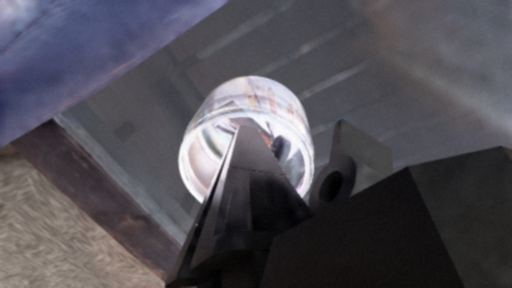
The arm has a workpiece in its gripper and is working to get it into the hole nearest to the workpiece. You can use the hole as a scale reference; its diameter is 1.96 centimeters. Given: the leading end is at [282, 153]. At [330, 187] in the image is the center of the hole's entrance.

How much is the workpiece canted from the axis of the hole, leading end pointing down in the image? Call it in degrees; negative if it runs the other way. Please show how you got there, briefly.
Leading end at [282, 153]
30 mm back along its center line: [232, 132]
If it were straight, that would be at [234, 127]
The difference has a component of 5.7 px down in the image
At about 1.91 px/mm, that's 5.7 / 1.91 = 3.0 mm
Its back end leans asin(3.0 / 30) = 6° that way, so its leading end points up in the image
Final answer: -6

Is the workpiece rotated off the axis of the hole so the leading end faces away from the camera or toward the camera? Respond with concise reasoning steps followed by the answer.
If it were straight, the workpiece would be seen about 72° from end-on
It's seen about 67° from end-on
Its back end leans 72 - 67 = 5° toward the camera, so its leading end points away from the camera
Final answer: Away

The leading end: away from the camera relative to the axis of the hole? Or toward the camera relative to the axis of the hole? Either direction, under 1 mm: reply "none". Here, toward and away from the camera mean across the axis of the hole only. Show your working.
Leading end at [282, 153], hole at [330, 187]
Gap along the axis ≈ 30.2 mm
Pushed straight in, it lands at [325, 178]
Its miss has a component of 8.0 px away from the camera
Scale that way ≈ 0.91 px/mm
Offset = 8.0 / 0.91 = 8.8 mm
Final answer: Away

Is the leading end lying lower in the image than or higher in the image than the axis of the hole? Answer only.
Higher

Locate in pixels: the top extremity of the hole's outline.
[338, 171]

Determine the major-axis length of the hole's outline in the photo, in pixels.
36 px

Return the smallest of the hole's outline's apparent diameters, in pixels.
19 px

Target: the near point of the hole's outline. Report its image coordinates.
[339, 192]

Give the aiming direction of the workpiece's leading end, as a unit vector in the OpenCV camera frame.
[0.88, 0.37, 0.29]

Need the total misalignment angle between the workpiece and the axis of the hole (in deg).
7°
